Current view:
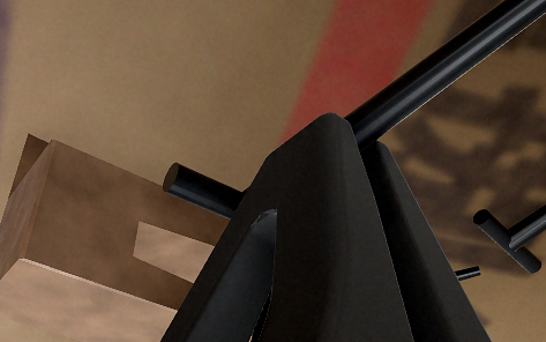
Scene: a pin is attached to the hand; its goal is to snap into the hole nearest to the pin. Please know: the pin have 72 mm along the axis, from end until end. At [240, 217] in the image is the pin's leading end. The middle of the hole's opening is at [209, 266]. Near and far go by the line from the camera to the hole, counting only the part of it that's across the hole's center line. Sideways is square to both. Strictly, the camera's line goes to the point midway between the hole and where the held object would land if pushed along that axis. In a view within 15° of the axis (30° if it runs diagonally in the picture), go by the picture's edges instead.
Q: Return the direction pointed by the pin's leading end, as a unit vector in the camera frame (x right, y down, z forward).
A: [-0.56, 0.39, 0.73]
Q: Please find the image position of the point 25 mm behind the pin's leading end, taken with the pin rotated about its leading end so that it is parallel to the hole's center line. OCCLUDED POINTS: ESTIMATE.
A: [344, 139]
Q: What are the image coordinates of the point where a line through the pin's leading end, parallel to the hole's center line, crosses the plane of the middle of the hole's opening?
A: [170, 270]
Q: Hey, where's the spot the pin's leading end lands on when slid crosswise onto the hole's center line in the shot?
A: [282, 215]
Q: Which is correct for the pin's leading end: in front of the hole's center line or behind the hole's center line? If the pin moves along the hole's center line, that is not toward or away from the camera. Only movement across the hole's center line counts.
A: In front
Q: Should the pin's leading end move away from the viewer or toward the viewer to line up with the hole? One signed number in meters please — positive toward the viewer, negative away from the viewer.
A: -0.0081
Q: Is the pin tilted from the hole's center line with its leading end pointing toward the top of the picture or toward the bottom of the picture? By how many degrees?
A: 0°
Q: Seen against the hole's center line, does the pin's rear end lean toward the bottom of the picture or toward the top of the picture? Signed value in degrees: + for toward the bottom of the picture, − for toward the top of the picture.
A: 0
